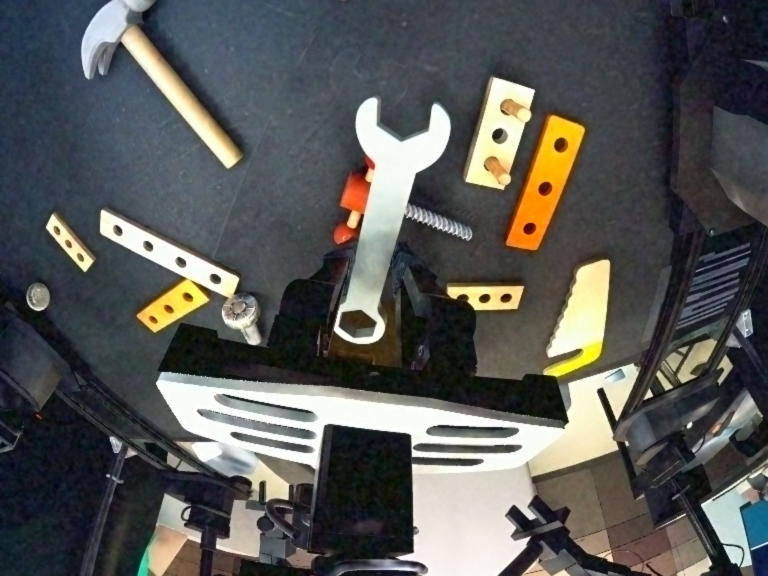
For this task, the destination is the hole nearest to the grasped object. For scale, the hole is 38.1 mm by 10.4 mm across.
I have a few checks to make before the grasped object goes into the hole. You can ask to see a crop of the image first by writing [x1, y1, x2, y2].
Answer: [200, 140, 470, 410]
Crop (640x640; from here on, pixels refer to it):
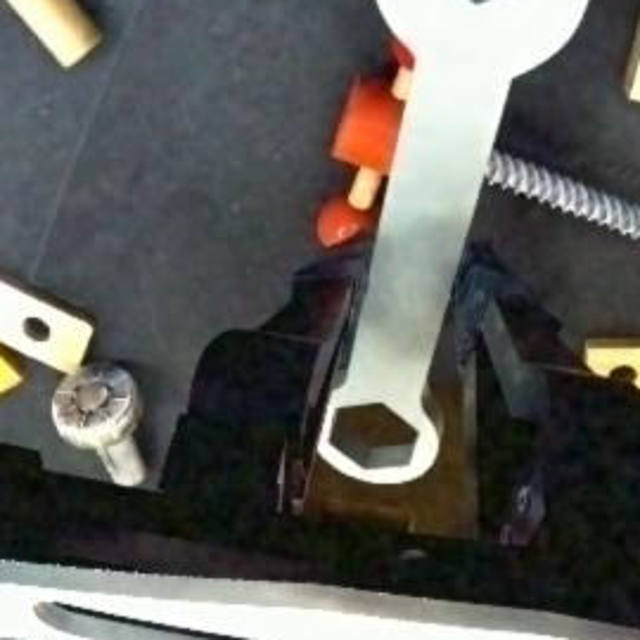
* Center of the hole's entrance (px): (354, 514)
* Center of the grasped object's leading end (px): (366, 469)
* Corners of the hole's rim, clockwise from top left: (296, 492), (414, 510), (413, 536), (292, 517)
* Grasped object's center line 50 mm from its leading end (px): (395, 341)
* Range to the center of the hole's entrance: 25.9 cm
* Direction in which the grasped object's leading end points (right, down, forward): [-0.21, 0.75, 0.62]
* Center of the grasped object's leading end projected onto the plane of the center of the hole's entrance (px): (355, 508)
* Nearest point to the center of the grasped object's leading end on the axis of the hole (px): (365, 475)
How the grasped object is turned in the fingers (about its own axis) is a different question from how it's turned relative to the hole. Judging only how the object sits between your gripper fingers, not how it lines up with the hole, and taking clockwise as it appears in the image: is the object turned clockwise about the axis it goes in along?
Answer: Yes
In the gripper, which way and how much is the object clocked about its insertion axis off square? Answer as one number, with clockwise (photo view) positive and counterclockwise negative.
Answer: 8°
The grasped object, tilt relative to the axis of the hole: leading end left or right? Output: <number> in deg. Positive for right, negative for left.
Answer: 1
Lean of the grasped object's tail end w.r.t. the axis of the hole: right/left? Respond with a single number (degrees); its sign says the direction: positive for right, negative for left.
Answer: -1
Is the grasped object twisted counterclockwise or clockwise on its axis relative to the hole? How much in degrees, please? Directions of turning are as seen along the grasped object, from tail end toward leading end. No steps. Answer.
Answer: Clockwise, 10°
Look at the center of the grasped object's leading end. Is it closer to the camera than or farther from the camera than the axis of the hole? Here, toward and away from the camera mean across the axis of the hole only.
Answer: Farther
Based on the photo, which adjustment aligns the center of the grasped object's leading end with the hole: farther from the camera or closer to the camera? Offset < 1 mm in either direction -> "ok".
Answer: Closer
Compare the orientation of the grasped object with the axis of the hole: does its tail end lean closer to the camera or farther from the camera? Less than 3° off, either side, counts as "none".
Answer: none
